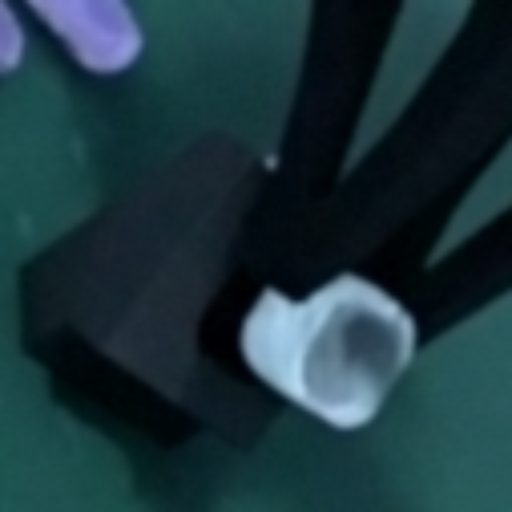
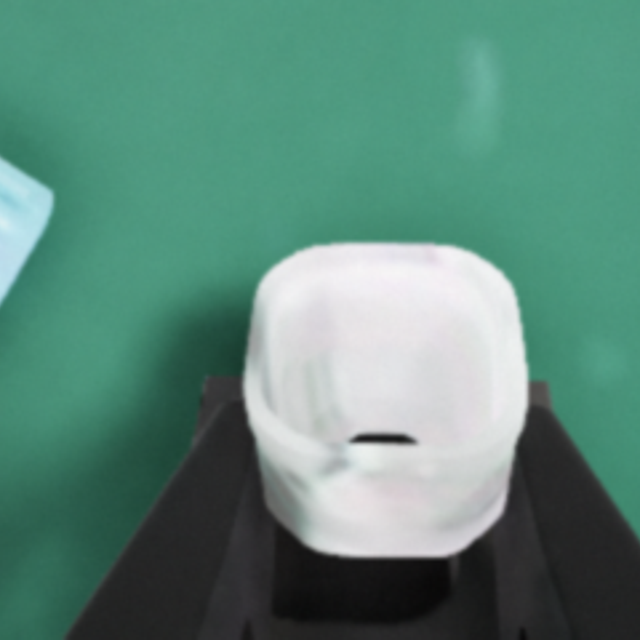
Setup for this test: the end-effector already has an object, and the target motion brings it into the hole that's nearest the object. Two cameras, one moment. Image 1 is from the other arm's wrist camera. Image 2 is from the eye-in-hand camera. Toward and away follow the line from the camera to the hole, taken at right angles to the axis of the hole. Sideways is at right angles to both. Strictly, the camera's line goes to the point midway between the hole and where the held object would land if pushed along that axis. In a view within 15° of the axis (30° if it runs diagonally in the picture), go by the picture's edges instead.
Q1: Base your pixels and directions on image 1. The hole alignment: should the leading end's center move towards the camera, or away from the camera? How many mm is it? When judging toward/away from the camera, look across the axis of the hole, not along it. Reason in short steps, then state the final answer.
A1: Image 1: leading end at x=291, y=323, hole at x=260, y=320
Image 2: leading end at x=383, y=467, hole at x=345, y=521
Let g be the gap along the axis, d the offset away from image 1's camera, and s the offset downward in image 1
s ≈ -2.7 mm
In image 1 it looks 4.1 mm out along the axis: 0.63 g + 0.78 d + 0.01 s = 4.1
In image 2 it looks 3.2 mm across the axis (right is positive): -1.0 d + 0.06 s = 3.2
Solving: g = 10.7 mm, d = -3.4 mm
Answer: 3.4 mm away
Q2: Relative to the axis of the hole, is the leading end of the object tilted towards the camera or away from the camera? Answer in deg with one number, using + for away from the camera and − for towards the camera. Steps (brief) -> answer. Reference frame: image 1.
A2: Leading end at x=291, y=323
10 mm back along its center line: x=329, y=342
If it were straight, that would be at x=323, y=349
The difference has a component of 0.1 px away from the camera
At about 4.99 px/mm, that's 0.1 / 4.99 = 0.0 mm
Its rear end leans asin(0.0 / 10) = 0° that way
Answer: 0
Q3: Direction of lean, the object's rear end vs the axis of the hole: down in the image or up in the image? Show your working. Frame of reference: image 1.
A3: Leading end at x=291, y=323
10 mm back along its center line: x=329, y=342
If it were straight, that would be at x=323, y=349
The difference has a component of 8.7 px up in the image
At about 6.61 px/mm, that's 8.7 / 6.61 = 1.3 mm
Its rear end leans asin(1.3 / 10) = 7° that way, so its leading end points down in the image
Answer: up
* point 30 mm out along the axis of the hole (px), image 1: x=356, y=399
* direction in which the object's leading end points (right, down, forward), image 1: [-0.71, -0.34, 0.62]
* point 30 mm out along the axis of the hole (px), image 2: x=339, y=266
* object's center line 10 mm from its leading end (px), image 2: x=384, y=394
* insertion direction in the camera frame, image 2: [0.04, 0.82, 0.58]
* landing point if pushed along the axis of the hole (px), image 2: x=382, y=548
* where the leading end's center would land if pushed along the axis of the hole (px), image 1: x=257, y=296
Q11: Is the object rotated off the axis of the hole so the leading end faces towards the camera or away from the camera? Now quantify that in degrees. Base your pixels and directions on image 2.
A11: 8 deg away
